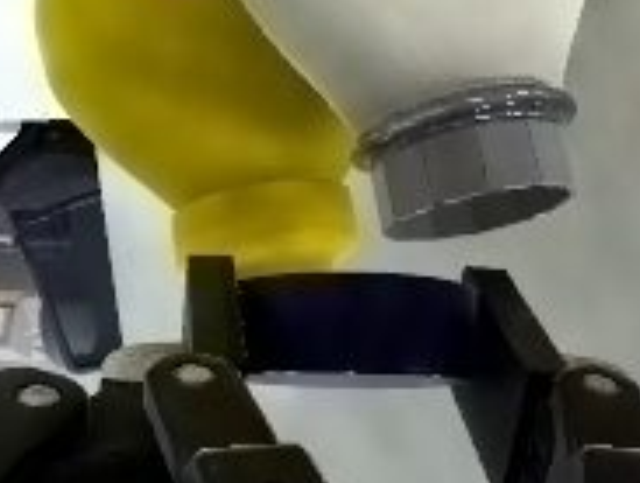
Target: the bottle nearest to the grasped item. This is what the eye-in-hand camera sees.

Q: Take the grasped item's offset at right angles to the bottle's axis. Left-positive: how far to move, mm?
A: -24 mm
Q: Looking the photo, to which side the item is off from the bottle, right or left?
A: Left
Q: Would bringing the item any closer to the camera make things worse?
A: Yes
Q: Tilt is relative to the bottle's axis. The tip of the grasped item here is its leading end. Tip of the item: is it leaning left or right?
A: Right.
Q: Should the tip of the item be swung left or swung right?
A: It should be swung left.
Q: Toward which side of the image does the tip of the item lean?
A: Right
